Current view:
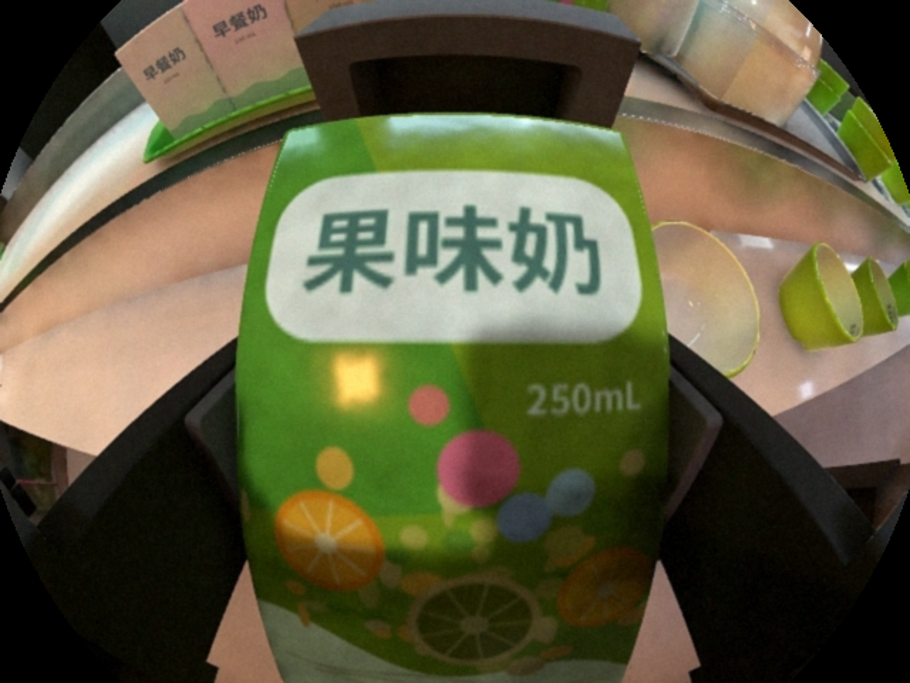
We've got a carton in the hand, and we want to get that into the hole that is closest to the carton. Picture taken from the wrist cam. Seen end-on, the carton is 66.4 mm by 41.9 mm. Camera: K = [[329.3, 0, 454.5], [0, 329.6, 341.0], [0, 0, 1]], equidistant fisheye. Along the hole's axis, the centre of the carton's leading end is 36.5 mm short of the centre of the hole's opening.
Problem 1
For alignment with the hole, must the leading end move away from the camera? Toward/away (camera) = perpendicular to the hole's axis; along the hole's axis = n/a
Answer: Yes
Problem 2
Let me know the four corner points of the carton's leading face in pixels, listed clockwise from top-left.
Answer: (284, 126), (624, 127), (564, 224), (343, 223)
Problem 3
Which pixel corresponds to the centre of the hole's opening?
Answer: (463, 114)
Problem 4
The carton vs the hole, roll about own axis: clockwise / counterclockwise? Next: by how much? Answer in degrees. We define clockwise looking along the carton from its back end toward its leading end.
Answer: Clockwise, 3°
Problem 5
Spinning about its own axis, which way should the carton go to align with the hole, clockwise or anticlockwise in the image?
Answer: It should go anticlockwise.
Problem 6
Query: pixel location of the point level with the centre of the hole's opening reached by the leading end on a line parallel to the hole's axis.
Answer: (466, 98)
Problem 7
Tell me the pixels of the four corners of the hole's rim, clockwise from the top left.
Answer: (345, 63), (585, 68), (557, 171), (374, 162)
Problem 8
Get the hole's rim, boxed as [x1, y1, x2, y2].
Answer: [345, 63, 585, 171]
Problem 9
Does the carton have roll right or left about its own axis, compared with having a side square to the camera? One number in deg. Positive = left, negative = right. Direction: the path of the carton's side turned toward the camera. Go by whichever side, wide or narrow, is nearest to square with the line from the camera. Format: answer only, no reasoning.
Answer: 0
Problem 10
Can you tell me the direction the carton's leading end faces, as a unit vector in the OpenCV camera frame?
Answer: [0.01, -0.99, 0.15]
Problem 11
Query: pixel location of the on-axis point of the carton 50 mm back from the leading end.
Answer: (452, 405)
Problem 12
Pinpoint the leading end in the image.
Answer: (454, 175)
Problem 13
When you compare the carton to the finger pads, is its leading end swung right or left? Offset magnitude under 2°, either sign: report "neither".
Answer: neither
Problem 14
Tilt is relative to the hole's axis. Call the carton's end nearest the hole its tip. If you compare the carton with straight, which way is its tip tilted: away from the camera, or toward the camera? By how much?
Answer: Toward the camera, 8 degrees
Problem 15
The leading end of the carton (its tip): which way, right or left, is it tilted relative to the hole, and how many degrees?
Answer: Left, 6°
